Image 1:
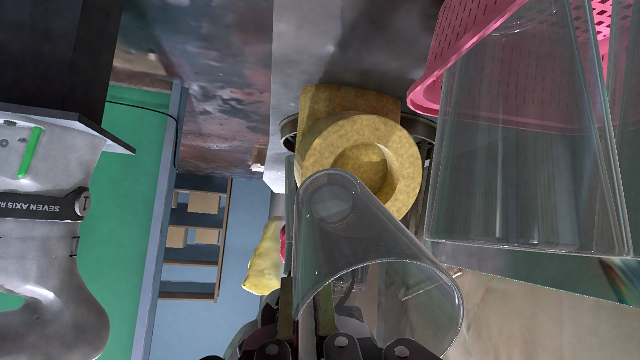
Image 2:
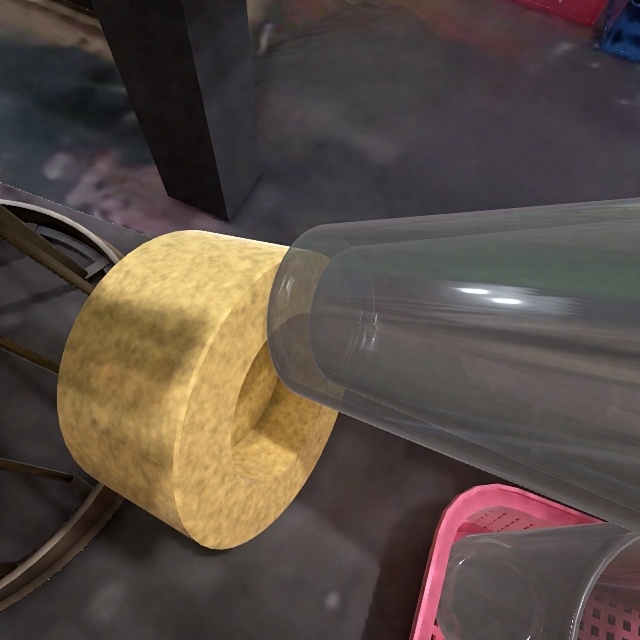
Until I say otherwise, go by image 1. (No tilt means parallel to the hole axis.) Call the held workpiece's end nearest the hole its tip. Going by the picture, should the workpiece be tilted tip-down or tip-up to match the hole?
tip-down
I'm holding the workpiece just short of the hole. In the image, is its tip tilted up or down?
Up
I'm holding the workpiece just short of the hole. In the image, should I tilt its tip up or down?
Down
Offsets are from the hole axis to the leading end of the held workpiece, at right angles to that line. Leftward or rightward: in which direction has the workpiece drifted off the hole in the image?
Leftward
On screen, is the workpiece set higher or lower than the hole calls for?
lower
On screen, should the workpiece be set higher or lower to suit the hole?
higher
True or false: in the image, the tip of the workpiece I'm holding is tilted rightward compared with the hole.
True
